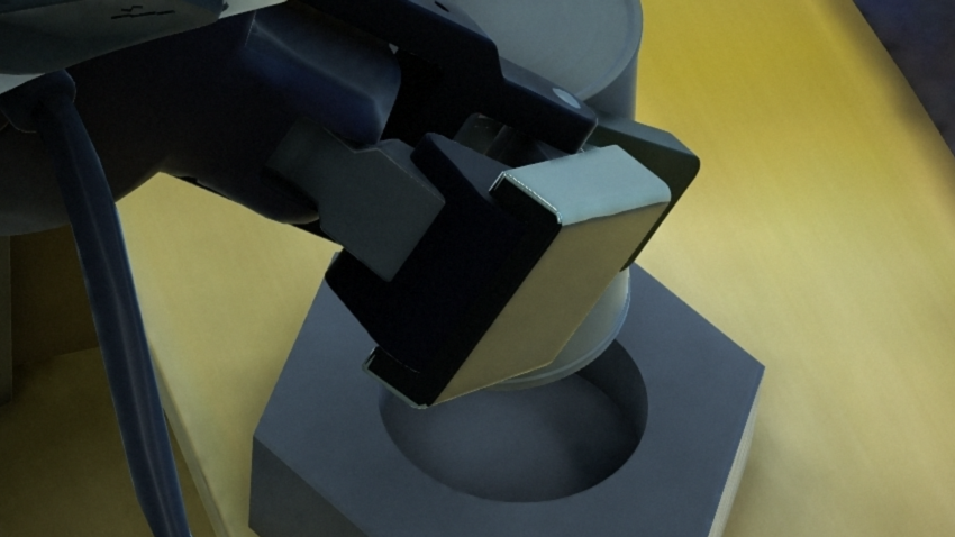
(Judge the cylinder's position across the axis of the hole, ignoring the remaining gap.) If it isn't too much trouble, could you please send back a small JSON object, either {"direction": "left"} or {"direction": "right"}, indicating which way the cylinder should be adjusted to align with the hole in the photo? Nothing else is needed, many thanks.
{"direction": "right"}
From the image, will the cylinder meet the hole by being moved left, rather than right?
No
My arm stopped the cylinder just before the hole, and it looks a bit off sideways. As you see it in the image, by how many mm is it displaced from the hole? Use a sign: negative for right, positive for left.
+4.7 mm
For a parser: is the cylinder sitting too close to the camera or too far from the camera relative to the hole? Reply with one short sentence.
It is too close to the camera.
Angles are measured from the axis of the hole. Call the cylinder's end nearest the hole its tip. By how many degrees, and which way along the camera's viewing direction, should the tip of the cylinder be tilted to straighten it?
2° toward the camera
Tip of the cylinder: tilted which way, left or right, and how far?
4° to the right
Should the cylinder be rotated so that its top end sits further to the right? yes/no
yes
